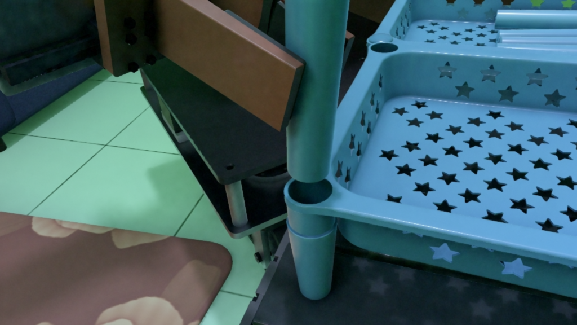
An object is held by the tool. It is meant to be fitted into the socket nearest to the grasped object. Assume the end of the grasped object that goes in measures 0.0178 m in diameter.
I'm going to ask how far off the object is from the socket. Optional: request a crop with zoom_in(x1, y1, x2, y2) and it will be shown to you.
zoom_in(170, 0, 450, 280)
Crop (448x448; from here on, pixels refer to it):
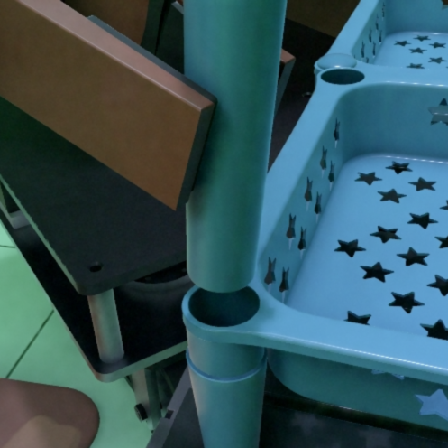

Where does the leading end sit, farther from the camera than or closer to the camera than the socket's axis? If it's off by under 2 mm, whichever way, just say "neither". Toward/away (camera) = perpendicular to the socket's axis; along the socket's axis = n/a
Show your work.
Leading end at [221, 272], socket at [223, 302]
Gap along the axis ≈ 12.8 mm
Pushed straight in, it lands at [223, 310]
Its miss has a component of 7.7 px closer to the camera
Scale that way ≈ 2.4 px/mm
Offset = 7.7 / 2.4 = 3.2 mm
Answer: Closer

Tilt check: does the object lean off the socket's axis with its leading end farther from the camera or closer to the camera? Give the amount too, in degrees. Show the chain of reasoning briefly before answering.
If it were straight, the object would be seen about 53° from end-on
It's seen about 49° from end-on
Its back end leans 53 - 49 = 4° closer to the camera, so its leading end points farther from the camera
Answer: 4 degrees farther
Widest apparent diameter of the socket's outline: 71 px
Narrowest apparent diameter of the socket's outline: 46 px
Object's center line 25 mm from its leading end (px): [225, 191]
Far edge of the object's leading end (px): [220, 250]
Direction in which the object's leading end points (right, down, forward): [-0.01, 0.77, 0.64]
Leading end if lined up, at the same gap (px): [221, 264]
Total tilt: 6 degrees
